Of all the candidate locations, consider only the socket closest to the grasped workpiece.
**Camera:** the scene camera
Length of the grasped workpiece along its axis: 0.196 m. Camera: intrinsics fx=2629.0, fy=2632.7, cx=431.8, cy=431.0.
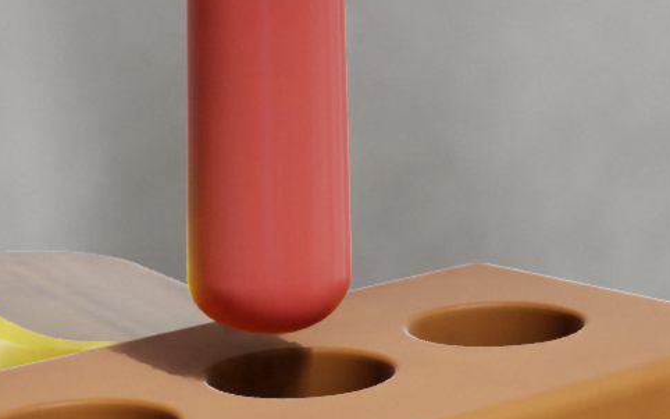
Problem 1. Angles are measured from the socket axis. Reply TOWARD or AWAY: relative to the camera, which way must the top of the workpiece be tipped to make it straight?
TOWARD
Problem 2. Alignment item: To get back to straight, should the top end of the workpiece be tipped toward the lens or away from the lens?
The top end should be tipped 6° toward the lens.
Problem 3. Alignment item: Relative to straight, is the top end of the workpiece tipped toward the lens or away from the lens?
The top end is tipped 6° away from the lens.
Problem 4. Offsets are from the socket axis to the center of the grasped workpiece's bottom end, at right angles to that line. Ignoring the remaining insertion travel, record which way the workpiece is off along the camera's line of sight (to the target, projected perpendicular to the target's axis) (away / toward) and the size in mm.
Away, 0.9 mm
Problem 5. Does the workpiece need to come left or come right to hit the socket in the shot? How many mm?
Right, 2.9 mm
